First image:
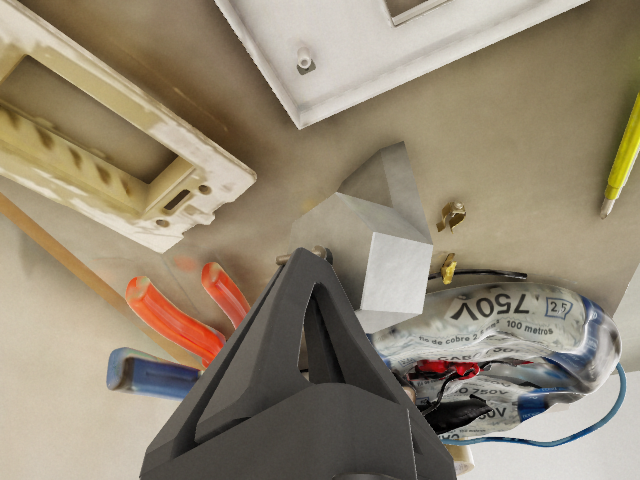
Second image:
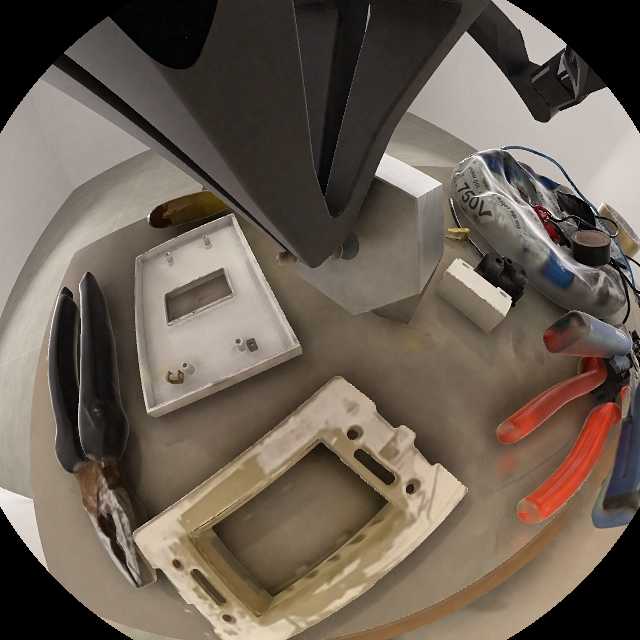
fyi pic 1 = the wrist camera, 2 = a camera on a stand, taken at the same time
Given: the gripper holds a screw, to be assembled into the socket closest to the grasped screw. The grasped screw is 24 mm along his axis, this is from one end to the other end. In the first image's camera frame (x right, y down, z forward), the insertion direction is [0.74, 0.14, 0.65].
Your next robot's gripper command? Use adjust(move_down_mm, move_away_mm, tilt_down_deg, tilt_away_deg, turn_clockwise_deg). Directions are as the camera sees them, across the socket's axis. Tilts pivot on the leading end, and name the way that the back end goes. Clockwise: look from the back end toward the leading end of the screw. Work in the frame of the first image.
adjust(2.9, -0.2, -12, 13, 0)
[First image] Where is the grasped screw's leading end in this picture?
(321, 253)
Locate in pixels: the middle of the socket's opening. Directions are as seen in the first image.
(323, 261)
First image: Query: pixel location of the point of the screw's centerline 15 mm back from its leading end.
(294, 257)
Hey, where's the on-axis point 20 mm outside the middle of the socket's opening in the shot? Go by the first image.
(279, 255)
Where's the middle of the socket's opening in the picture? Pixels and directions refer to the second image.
(343, 243)
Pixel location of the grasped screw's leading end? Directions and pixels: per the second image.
(334, 249)
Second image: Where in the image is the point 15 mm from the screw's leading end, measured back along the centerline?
(304, 254)
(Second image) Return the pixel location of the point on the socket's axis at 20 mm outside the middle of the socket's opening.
(299, 272)
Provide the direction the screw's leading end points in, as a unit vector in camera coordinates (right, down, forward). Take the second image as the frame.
[0.56, -0.31, 0.77]
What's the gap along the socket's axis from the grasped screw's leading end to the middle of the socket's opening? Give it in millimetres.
1 mm
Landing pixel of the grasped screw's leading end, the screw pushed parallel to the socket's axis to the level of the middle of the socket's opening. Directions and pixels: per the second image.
(337, 248)
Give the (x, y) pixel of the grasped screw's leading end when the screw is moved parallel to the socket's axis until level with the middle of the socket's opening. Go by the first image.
(323, 253)
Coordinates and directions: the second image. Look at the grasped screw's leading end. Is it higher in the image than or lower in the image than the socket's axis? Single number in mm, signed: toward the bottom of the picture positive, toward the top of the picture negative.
0
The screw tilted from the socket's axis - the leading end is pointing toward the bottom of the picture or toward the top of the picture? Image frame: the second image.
Down
